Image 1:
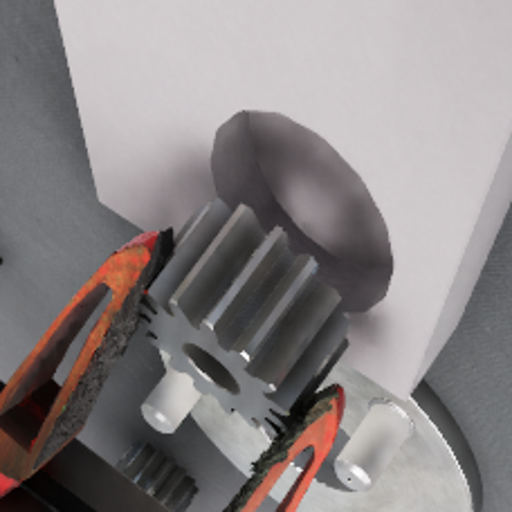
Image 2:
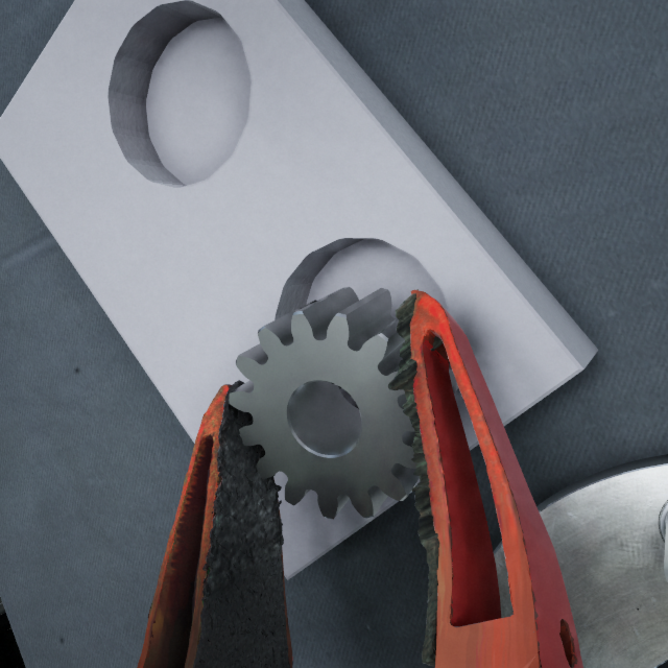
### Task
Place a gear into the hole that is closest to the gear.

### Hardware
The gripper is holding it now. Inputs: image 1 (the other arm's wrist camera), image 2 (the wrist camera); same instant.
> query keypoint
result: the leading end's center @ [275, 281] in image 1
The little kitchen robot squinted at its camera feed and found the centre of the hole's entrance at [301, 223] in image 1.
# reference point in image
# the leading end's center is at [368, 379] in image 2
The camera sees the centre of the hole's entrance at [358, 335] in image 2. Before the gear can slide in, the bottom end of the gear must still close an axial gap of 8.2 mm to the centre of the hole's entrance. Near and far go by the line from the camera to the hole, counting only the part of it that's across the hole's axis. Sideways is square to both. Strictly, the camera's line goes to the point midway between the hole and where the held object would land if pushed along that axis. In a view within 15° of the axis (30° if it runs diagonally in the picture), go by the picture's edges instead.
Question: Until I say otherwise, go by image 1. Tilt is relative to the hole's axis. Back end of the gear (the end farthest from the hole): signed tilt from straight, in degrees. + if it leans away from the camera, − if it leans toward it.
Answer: 8°

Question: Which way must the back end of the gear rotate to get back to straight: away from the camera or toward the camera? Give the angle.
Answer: Toward the camera, 8°

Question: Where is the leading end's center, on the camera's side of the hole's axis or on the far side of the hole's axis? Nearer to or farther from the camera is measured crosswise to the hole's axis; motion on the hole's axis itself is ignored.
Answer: far side

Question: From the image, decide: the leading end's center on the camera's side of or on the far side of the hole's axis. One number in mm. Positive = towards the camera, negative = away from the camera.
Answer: -10
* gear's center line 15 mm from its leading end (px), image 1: [237, 333]
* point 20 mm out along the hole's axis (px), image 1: [250, 289]
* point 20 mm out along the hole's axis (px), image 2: [319, 347]
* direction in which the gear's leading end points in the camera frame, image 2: [0.38, -0.25, 0.89]
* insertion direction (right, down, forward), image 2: [0.45, -0.12, 0.89]
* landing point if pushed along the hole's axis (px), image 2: [382, 372]
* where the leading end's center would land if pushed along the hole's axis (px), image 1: [294, 255]

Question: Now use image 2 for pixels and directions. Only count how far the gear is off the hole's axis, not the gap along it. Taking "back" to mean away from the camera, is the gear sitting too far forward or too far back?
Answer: too far forward

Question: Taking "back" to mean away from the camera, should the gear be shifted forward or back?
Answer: back
